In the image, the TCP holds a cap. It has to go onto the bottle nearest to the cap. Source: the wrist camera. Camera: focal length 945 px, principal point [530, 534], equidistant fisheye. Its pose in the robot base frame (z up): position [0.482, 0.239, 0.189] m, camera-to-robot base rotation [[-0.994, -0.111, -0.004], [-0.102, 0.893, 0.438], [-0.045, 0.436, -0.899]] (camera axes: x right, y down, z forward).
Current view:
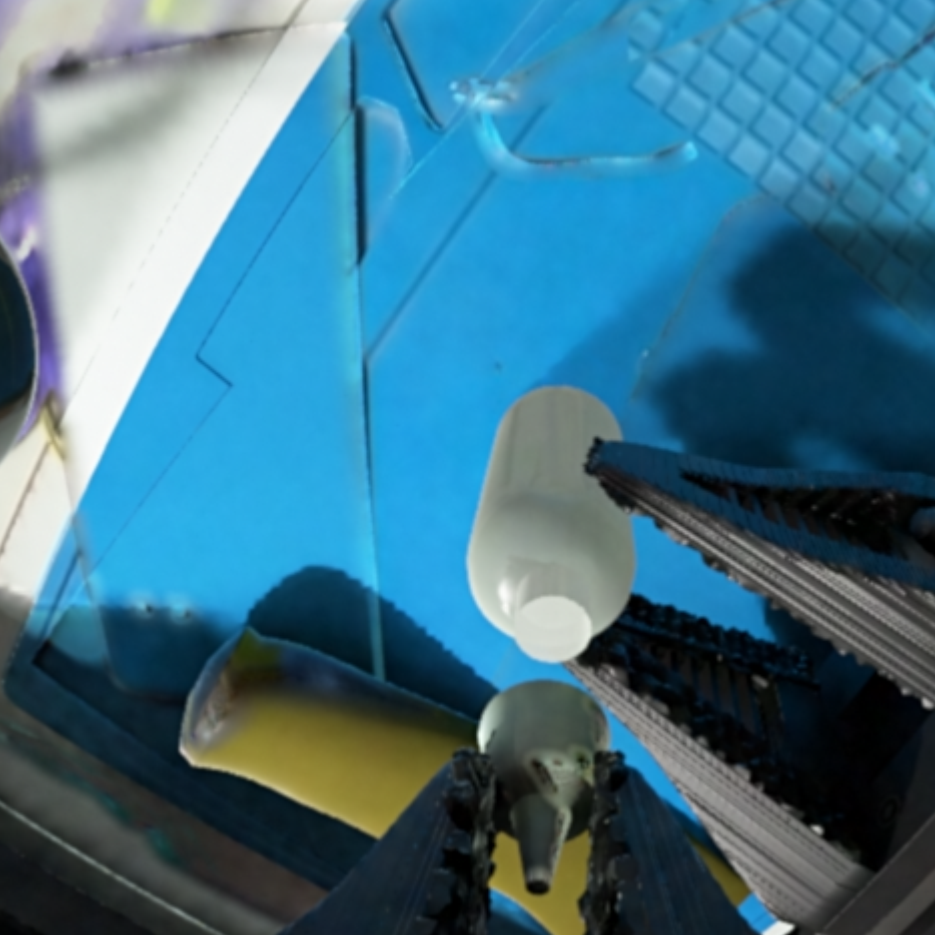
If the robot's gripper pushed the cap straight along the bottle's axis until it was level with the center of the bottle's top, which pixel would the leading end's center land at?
[551, 612]

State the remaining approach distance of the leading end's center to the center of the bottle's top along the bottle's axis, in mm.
27 mm

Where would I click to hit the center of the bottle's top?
[552, 629]

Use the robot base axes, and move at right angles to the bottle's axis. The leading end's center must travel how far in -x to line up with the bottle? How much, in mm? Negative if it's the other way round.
0

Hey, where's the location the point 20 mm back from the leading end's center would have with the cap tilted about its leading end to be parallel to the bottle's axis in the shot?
[538, 856]

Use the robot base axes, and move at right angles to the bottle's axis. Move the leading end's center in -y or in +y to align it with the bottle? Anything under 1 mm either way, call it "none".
+y

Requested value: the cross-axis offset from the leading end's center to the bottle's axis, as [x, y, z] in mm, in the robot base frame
[-0.4, 2.9, 0.0]

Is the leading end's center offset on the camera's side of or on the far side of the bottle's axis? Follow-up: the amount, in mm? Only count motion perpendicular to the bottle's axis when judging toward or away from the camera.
camera's side, 3 mm

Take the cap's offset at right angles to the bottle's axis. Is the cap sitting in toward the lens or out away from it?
in

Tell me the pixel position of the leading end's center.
[545, 731]

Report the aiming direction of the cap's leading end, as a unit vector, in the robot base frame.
[0.00, -0.02, -1.00]

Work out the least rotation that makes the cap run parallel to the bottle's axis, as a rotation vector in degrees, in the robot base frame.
[1, 0, 0]
